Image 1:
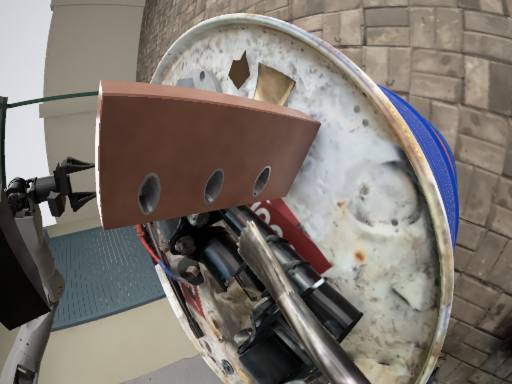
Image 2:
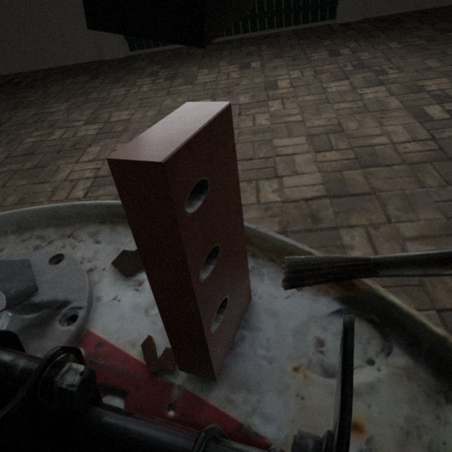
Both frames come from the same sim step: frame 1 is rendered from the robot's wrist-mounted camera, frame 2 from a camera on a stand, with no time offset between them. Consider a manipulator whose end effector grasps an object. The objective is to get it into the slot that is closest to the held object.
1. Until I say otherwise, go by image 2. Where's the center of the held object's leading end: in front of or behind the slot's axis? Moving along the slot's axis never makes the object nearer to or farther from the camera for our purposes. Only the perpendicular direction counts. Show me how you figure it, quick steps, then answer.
Image 2: leading end at [282, 272], slot at [210, 261]
Image 1: leading end at [244, 235], slot at [213, 187]
Let g be the gap along the axis, d the offset away from image 2's camera, and s the offset downward in image 2
s ≈ -0.7 mm
In image 2 it looks 26.7 mm out along the axis: 0.92 g + 0.39 d = 26.7
In image 1 it looks -3.1 mm across the axis (right is positive): 1.0 d + 0.01 s = -3.1
Solving: g = 30.3 mm, d = -3.1 mm
Final answer: In front
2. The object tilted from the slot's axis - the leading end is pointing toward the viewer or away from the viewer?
Away
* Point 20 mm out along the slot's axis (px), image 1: [236, 214]
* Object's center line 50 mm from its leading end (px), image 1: [319, 346]
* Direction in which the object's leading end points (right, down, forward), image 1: [-0.45, -0.53, 0.71]
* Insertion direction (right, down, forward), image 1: [-0.60, -0.59, 0.55]
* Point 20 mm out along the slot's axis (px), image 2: [257, 270]
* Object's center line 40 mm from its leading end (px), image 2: [404, 267]
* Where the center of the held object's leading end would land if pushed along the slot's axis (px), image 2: [207, 259]
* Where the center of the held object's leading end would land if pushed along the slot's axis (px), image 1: [207, 190]
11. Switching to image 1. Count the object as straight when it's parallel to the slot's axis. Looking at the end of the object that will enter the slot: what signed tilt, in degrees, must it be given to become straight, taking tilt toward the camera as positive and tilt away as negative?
12°
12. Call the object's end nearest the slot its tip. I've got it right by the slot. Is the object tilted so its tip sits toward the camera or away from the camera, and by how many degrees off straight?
Tip away from the camera, 12°
